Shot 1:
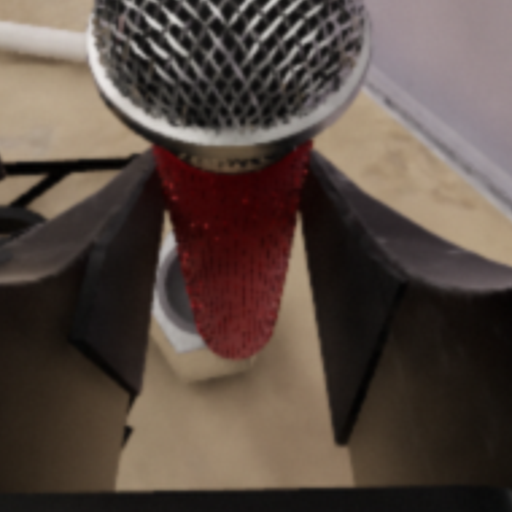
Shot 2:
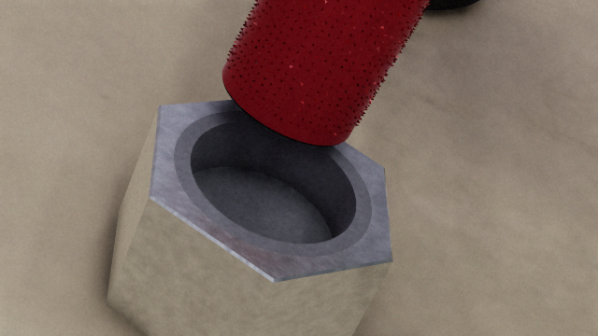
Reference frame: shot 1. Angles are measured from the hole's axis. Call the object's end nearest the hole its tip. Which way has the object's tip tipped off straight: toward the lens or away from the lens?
Away from the lens, by 9°.
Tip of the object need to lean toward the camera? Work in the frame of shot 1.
Yes
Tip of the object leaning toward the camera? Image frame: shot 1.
No
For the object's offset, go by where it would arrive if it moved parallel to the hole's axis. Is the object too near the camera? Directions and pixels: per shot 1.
Yes
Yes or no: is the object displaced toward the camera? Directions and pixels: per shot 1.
Yes
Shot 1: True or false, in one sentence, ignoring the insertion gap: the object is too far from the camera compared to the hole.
False, it is not too far from the camera.
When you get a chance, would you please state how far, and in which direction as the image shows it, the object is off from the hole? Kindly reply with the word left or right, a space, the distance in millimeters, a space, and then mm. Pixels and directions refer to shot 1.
right 13.9 mm
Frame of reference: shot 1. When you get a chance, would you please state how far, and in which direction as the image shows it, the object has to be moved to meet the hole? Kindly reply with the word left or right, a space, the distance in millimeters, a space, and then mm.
left 13.9 mm
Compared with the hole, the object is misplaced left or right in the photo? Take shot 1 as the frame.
Right
